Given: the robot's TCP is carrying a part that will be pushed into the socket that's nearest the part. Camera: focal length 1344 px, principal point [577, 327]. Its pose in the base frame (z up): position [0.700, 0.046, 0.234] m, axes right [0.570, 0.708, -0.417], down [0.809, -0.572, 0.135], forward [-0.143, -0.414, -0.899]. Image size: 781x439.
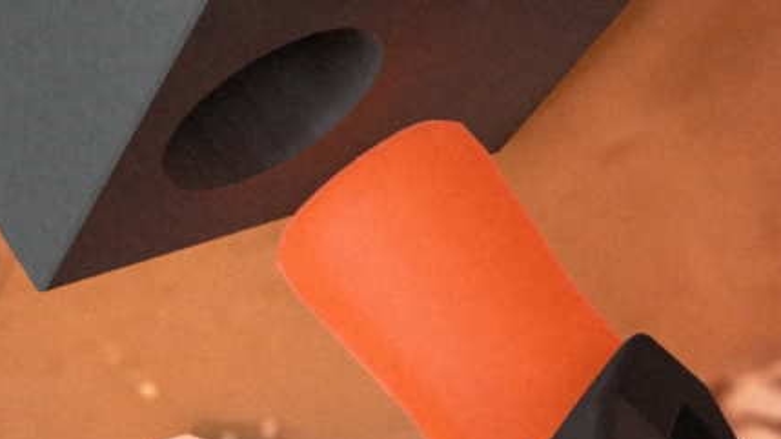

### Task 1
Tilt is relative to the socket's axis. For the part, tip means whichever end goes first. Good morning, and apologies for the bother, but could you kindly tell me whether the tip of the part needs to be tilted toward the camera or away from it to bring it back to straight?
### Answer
Away
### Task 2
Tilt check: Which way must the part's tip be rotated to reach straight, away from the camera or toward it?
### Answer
The tip must be rotated 6.4° away from the camera.
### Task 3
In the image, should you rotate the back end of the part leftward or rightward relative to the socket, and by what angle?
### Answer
Leftward, 3.7°
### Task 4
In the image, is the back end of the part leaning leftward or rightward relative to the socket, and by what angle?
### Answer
Rightward, 3.7°
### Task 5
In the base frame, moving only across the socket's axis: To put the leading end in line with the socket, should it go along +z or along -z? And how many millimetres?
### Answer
+z, 10 mm
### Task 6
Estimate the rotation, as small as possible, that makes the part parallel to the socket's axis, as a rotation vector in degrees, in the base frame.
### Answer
[0, -7, 0]
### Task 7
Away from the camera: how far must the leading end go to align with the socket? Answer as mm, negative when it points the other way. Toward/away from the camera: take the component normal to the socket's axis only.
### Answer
-10
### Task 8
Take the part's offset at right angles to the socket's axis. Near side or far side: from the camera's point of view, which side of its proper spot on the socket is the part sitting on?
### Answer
Far side
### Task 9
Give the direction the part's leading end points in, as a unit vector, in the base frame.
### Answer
[-0.99, 0.00, 0.13]
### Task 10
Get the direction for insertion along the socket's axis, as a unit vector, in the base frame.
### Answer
[-1.00, 0.00, 0.00]
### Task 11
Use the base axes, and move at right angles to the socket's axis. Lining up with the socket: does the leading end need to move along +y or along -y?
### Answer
+y
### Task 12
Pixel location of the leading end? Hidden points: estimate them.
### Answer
[361, 183]
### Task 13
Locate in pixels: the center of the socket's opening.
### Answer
[276, 112]
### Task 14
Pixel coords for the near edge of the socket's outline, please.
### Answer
[243, 67]
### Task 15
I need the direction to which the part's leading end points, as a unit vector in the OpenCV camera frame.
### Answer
[-0.62, -0.78, 0.03]
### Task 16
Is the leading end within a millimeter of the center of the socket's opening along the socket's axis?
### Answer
No
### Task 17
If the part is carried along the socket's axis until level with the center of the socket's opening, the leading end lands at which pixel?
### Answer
[316, 117]
